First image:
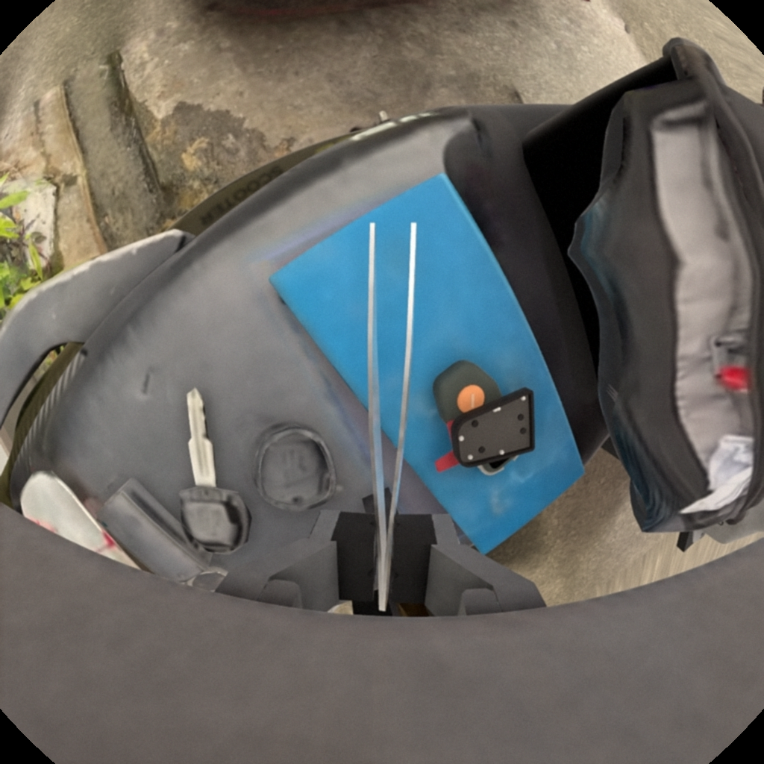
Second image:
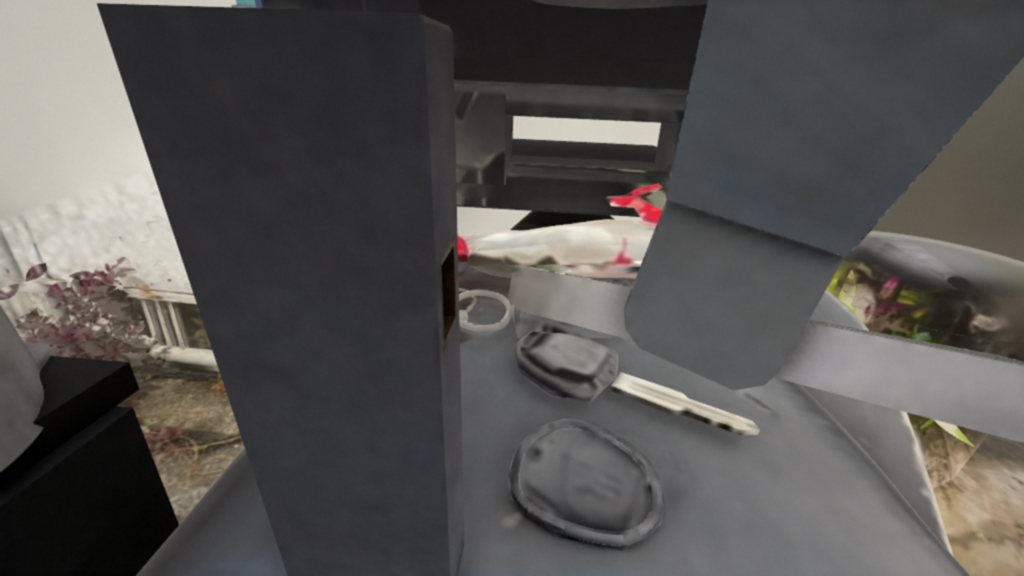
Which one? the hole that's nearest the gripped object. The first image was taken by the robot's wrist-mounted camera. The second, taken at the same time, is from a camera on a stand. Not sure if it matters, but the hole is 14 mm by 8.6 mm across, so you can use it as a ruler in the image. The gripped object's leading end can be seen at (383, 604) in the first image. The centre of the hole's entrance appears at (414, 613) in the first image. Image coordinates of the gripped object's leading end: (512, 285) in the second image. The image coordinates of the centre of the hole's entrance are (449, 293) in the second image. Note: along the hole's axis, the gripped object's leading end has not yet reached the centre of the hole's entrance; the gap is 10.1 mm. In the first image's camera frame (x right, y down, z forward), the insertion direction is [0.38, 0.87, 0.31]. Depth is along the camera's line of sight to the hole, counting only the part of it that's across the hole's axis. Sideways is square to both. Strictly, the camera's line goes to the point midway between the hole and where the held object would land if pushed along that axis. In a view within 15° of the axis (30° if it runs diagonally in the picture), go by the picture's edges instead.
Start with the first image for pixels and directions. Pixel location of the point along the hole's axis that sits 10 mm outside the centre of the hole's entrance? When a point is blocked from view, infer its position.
(404, 599)

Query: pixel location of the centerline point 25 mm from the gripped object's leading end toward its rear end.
(385, 555)

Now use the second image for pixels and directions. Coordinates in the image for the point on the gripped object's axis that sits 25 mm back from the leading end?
(650, 316)

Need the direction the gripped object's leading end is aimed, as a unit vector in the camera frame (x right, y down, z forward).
[-0.88, -0.20, 0.43]

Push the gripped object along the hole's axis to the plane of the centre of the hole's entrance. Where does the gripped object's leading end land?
(458, 281)

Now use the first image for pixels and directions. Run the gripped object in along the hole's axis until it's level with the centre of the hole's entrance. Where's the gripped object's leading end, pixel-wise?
(394, 618)

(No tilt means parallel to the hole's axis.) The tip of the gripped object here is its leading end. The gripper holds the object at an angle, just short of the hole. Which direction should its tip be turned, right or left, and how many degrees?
Right, 21 degrees

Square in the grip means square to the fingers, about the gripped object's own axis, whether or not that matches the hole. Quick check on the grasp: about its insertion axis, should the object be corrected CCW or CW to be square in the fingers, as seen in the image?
CCW

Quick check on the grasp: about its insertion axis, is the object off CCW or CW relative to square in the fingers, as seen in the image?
CW

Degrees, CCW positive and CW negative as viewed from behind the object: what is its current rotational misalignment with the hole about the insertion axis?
-21°

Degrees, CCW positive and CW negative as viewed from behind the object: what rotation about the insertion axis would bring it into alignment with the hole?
21°

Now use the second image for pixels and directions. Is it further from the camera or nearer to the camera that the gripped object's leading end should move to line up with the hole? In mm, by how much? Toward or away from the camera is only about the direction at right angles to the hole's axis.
6.9 mm nearer

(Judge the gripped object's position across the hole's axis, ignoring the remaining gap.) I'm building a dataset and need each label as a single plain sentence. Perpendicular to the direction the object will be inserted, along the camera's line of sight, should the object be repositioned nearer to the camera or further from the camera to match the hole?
It should be repositioned nearer to the camera.
